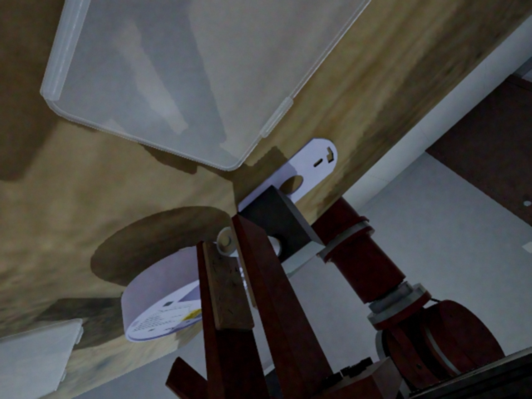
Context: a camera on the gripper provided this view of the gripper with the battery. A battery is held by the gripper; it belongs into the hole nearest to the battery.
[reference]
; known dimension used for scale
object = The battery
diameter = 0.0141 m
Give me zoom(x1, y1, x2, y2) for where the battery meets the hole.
zoom(220, 210, 320, 310)
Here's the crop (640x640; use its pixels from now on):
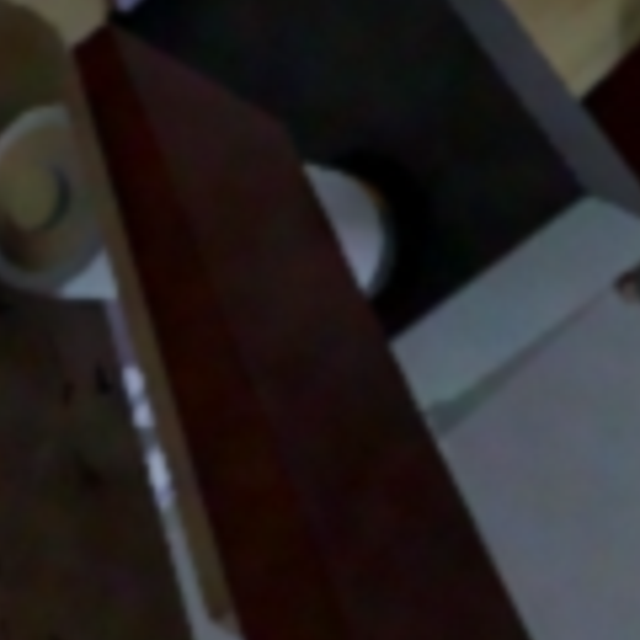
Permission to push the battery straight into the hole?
Not yet. Shift the battery 3 mm up in the image. Then slide it straight in.
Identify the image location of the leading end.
(336, 242)
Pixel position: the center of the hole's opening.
(361, 219)
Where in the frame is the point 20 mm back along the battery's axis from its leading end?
(237, 227)
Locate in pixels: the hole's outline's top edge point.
(376, 150)
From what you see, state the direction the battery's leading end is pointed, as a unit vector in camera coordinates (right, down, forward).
[0.48, 0.26, 0.84]
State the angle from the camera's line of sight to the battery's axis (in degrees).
27 degrees
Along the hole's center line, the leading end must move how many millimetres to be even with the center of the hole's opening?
4 mm
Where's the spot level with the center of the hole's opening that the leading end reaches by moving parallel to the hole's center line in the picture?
(354, 246)
